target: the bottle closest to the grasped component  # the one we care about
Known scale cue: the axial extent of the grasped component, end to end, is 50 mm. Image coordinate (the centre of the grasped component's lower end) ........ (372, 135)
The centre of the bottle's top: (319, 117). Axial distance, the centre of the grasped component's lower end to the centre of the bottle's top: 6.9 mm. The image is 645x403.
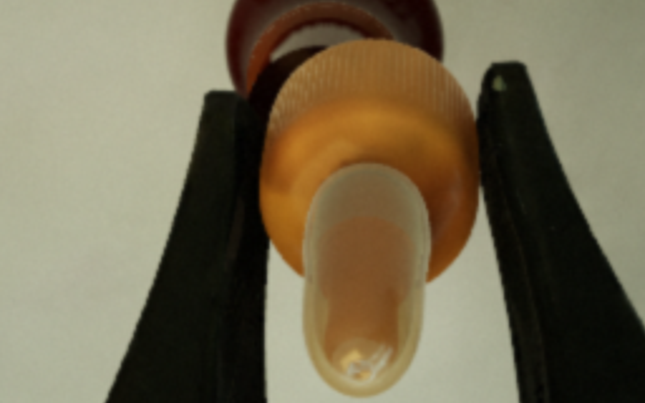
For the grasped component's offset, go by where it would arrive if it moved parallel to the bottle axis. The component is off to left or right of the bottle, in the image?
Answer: Right
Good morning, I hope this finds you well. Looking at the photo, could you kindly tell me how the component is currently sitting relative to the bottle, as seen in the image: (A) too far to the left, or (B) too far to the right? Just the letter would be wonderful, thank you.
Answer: B
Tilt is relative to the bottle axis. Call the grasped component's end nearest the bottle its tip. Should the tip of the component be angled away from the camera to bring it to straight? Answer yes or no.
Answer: yes
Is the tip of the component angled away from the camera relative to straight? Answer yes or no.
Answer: no
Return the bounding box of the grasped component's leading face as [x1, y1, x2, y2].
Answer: [269, 38, 475, 225]
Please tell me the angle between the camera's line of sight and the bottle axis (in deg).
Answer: 19
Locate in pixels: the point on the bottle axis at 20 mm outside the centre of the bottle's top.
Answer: (306, 164)
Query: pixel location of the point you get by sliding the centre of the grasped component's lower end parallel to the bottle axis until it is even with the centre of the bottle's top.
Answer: (373, 120)
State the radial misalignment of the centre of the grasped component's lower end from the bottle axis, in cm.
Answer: 0.9
